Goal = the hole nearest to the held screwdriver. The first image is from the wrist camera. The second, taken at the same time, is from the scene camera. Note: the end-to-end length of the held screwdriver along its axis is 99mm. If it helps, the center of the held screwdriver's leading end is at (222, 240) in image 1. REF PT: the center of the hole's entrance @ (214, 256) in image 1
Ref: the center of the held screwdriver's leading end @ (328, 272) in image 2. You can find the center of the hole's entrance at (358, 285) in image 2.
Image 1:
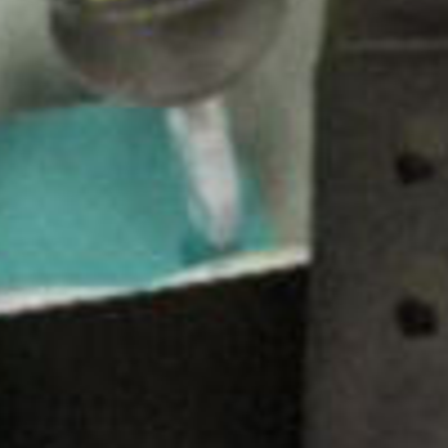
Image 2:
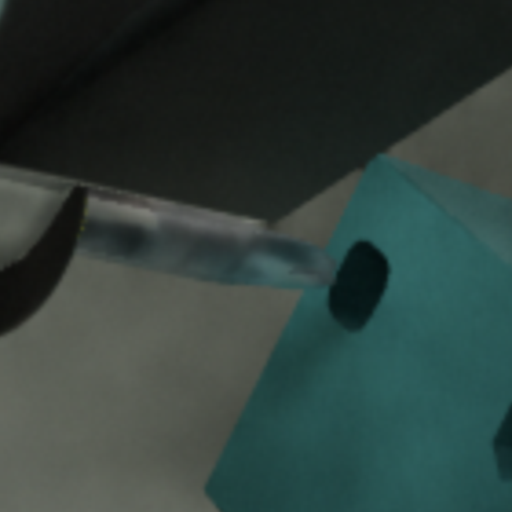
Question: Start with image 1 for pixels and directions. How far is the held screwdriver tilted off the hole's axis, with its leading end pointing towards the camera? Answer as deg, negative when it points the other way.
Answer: -4
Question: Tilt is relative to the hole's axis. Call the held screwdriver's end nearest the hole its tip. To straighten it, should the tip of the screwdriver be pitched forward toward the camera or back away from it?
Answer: The tip should be pitched forward toward the camera.
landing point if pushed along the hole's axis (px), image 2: (355, 281)
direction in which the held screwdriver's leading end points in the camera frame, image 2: [0.72, 0.19, 0.67]
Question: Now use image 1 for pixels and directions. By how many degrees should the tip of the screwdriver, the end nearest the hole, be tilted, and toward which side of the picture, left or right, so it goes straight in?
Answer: 11° to the left
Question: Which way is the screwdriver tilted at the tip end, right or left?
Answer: Right
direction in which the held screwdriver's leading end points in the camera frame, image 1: [0.13, 0.71, 0.69]
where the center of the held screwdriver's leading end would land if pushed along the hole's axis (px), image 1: (220, 255)
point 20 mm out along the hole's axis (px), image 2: (179, 226)
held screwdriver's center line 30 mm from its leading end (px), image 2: (82, 217)
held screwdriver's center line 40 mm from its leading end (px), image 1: (172, 17)
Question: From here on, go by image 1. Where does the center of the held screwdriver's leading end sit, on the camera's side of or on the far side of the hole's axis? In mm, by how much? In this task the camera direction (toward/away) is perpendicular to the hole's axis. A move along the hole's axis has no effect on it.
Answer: far side, 0.2 mm
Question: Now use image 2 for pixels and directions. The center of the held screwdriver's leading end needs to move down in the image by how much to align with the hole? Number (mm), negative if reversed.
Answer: 0.3
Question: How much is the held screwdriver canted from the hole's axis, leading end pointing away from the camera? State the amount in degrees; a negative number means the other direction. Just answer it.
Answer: 11
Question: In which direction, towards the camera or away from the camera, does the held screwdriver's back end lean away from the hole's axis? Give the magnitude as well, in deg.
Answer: towards, 11 degrees
